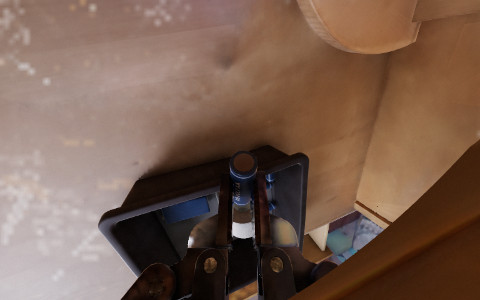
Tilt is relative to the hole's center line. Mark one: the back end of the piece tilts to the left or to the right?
right
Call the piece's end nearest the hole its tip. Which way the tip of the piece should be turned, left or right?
It should be turned to the right.
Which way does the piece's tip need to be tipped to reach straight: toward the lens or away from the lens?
Toward the lens, by 10.8°.
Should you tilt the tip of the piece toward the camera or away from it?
toward
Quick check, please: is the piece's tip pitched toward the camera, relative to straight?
No
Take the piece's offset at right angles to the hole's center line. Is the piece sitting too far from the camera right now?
No
